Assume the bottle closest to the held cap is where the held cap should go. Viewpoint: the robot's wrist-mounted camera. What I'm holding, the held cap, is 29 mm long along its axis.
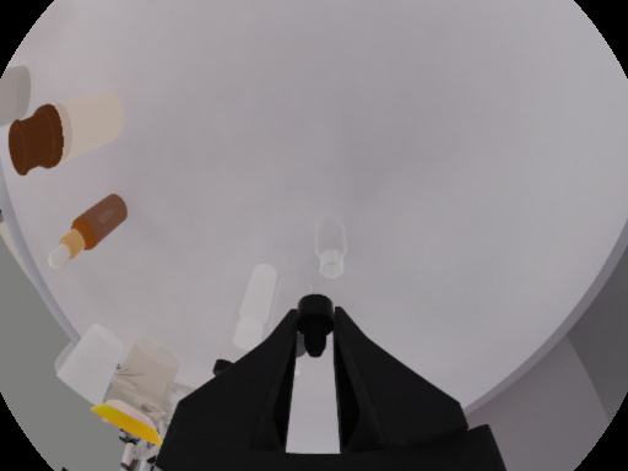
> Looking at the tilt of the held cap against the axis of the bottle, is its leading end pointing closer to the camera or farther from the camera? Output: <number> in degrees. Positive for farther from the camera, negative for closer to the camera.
3
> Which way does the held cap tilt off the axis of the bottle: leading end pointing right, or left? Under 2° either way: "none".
none
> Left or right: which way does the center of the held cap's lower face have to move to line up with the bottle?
right
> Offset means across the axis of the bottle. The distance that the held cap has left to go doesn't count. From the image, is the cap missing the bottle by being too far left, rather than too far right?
Yes
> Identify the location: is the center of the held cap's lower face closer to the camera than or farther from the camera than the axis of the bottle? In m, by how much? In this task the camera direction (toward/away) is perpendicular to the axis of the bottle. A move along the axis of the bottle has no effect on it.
0.0072 m farther
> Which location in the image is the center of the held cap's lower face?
(315,306)
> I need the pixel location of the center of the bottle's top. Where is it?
(331,269)
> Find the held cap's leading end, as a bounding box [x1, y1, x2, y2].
[297, 293, 333, 318]
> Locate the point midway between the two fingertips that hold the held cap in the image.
(315,318)
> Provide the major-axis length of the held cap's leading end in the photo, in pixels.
36
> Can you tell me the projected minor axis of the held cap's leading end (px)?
25
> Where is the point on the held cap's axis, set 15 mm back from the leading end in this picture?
(314,329)
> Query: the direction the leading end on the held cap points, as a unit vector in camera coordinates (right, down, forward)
[0.02, -0.48, 0.88]
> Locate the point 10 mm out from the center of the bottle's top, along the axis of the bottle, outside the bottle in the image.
(332,281)
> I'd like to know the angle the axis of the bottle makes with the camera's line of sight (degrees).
40
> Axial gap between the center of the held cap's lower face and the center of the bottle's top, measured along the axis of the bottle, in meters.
0.0216 m
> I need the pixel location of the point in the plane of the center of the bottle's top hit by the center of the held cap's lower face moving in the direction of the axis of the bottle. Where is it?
(316,278)
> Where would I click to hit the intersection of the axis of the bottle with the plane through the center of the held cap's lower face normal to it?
(332,297)
